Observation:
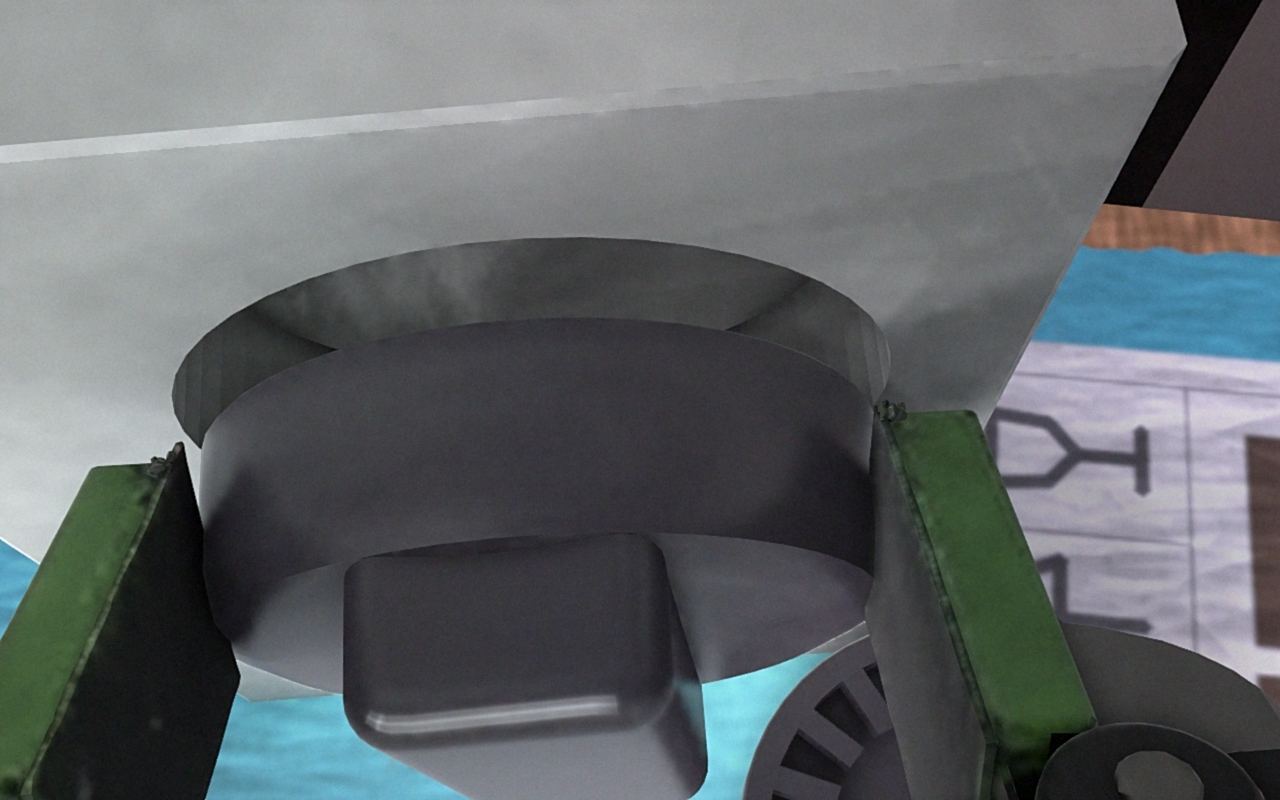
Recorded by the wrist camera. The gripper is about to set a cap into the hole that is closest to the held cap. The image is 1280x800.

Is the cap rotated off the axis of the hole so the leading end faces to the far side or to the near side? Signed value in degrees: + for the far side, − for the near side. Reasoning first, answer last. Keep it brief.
If it were straight, the cap would be seen about 70° from end-on
It's seen about 70° from end-on
Its tail end leans 70 - 70 = 0°
=> 0
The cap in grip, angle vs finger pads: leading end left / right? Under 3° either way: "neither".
neither
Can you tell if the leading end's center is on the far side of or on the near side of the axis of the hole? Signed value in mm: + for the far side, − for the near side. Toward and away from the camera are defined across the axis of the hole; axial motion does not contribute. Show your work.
Leading end at (544, 457), hole at (539, 409)
Gap along the axis ≈ 1.9 mm
Pushed straight in, it lands at (543, 438)
Its miss has a component of 28.6 px to the far side
Scale that way ≈ 4.01 px/mm
Offset = 28.6 / 4.01 = 7.1 mm
=> 7.1
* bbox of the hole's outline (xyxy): [174, 236, 890, 519]
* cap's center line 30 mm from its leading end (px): (559, 783)
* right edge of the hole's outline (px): (883, 389)
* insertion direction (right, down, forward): [-0.08, -0.92, 0.38]
